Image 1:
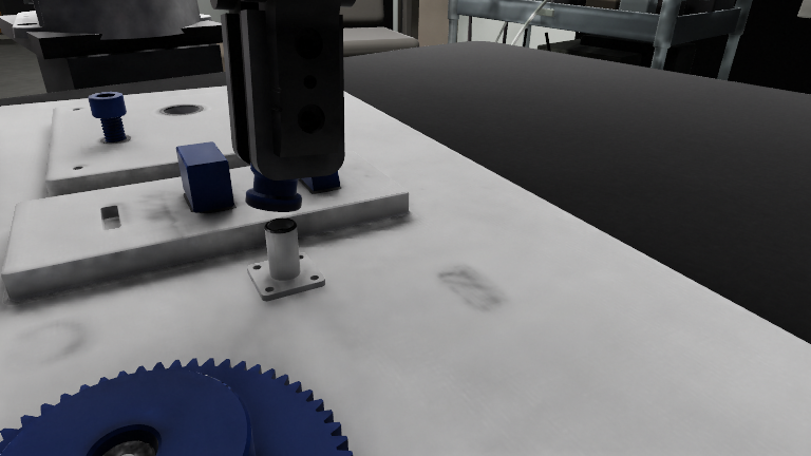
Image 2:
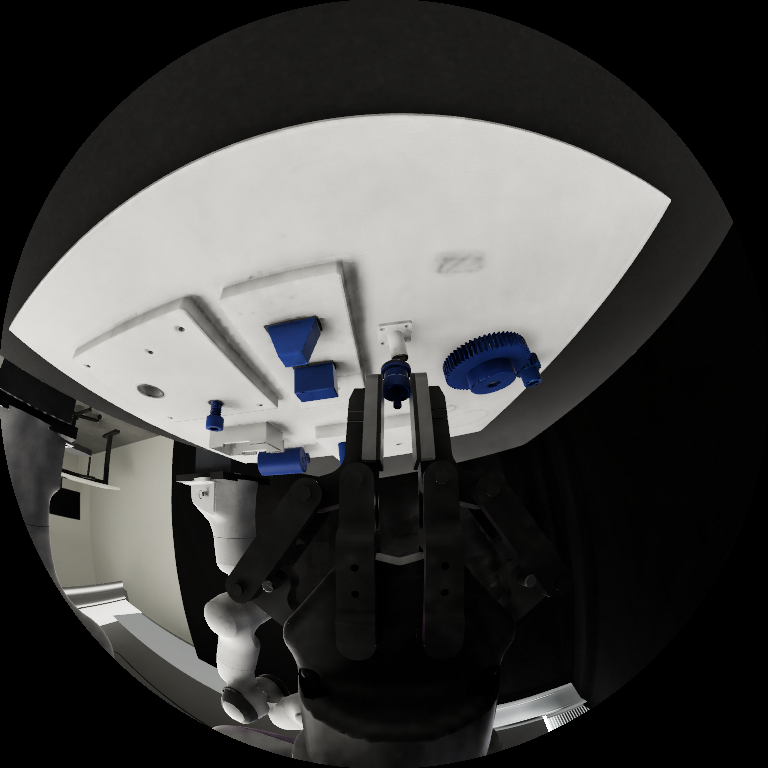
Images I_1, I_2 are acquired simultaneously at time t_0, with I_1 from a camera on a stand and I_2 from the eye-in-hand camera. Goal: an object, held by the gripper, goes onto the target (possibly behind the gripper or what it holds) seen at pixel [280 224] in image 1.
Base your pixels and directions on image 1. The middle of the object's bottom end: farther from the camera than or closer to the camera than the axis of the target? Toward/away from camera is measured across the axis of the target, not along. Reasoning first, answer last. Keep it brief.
Image 1: leading end at (273,205), target at (280,224)
Image 2: leading end at (395,369), target at (400,359)
Let g be the gap along the axis, d the offset away from image 1's camera, and s the offset to the right in image 1
s ≈ -1.3 mm
In image 1 it looks 5.2 mm out along the axis: 0.9 g + 0.44 d = 5.2
In image 2 it looks -3.0 mm across the axis (right is positive): -0.93 d + 0.37 s = -3.0
Solving: g = 4.5 mm, d = 2.7 mm
Answer: Farther
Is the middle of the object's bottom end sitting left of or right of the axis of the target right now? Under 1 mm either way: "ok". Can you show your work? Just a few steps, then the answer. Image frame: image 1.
Leading end at (273,205), target at (280,224)
Gap along the axis ≈ 4.5 mm
Pushed straight on, it lands at (275,220)
Its miss has a component of 5.0 px left
Scale that way ≈ 3.86 px/mm
Offset = 5.0 / 3.86 = 1.3 mm
Answer: Left
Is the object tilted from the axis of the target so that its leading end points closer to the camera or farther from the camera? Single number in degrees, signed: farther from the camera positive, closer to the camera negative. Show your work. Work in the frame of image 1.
If it were straight, the object would be seen about 66° from end-on
It's seen about 77° from end-on
Its back end leans 77 - 66 = 11° farther from the camera, so its leading end points closer to the camera
Answer: -11
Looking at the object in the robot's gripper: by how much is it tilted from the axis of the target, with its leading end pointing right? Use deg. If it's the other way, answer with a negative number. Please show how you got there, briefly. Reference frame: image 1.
Leading end at (273,205)
10 mm back along its center line: (277,168)
If it were straight, that would be at (269,169)
The difference has a component of 7.5 px right
At about 3.99 px/mm, that's 7.5 / 3.99 = 1.9 mm
Its back end leans asin(1.9 / 10) = 11° that way, so its leading end points left
Answer: -11
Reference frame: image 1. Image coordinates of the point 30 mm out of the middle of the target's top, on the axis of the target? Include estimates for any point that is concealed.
(269,112)
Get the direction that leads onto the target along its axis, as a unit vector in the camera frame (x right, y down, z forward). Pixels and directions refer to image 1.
[-0.02, 0.89, 0.46]
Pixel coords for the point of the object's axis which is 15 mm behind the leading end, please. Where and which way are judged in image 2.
(396,394)
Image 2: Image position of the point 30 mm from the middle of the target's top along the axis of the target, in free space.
(411,418)
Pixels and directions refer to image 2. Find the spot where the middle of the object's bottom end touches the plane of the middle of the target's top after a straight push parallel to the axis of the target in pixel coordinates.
(394,361)
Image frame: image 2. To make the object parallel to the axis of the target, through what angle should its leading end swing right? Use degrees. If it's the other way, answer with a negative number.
-6
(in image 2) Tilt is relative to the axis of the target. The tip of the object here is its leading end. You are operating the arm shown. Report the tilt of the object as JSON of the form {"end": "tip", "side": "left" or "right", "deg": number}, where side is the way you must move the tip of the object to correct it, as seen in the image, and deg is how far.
{"end": "tip", "side": "left", "deg": 6}
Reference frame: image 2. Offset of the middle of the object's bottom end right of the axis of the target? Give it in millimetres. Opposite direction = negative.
-3.0
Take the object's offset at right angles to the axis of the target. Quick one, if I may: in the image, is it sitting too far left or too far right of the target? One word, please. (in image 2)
left
